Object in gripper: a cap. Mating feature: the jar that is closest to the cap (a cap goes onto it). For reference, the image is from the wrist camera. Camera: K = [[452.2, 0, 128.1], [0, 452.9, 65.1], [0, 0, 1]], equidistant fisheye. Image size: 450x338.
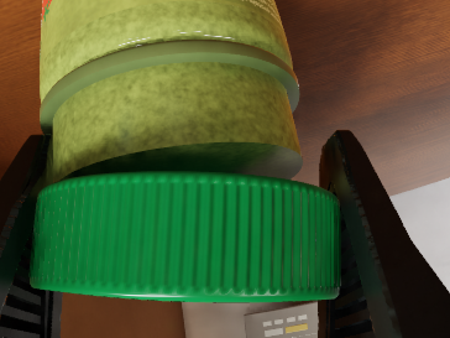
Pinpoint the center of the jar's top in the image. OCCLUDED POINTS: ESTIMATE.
(179, 189)
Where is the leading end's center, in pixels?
(188, 212)
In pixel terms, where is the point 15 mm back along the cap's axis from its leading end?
(184, 278)
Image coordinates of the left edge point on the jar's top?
(56, 201)
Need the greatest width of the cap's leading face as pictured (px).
300
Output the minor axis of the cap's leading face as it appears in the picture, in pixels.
64
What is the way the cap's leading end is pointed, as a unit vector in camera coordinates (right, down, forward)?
[0.08, -0.87, 0.49]
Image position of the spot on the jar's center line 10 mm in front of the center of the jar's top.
(183, 229)
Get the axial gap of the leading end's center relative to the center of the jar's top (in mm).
7.0
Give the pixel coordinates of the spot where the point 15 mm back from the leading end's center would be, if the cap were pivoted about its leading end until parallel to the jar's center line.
(195, 278)
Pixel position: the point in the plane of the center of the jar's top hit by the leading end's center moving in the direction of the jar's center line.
(184, 183)
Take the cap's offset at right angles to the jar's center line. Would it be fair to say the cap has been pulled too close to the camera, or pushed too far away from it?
pulled
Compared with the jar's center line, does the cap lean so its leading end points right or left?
right
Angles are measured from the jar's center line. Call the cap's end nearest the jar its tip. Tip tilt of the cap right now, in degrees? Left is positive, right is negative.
-9°
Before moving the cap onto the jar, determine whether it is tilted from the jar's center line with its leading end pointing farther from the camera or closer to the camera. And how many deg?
0°
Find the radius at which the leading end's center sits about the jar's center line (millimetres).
4.4
